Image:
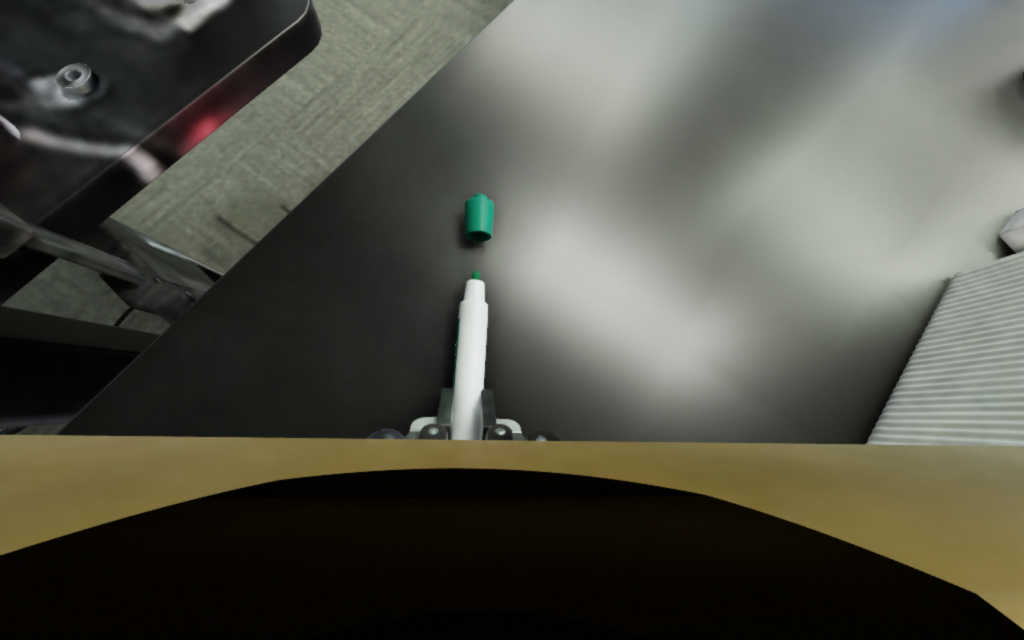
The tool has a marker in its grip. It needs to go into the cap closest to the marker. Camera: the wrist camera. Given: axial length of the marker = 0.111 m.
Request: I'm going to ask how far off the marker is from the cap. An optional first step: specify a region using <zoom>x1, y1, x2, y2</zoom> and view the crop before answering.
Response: <zoom>420, 190, 570, 340</zoom>
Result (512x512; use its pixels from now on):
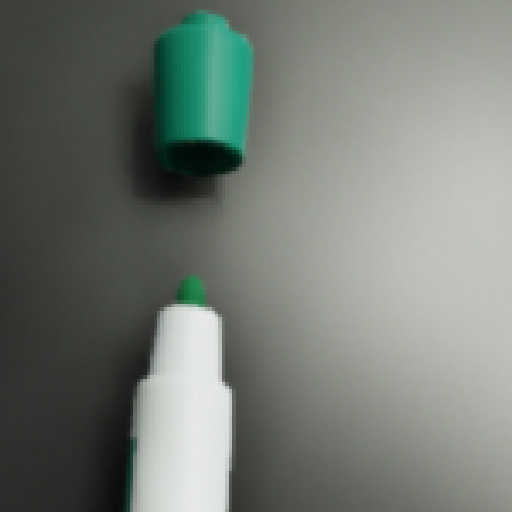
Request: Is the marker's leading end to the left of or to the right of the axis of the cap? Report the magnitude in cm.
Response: 0.0 cm
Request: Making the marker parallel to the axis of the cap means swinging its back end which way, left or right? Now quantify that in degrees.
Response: Right, 1°
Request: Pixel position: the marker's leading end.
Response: (192, 278)
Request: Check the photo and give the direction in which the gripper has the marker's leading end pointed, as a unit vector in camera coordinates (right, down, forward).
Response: [0.04, -0.97, 0.23]
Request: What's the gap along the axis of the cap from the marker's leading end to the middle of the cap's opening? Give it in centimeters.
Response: 2.4 cm
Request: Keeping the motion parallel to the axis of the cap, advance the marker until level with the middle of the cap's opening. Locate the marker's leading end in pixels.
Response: (199, 158)
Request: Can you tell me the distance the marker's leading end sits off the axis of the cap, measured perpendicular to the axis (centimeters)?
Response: 0.0 cm
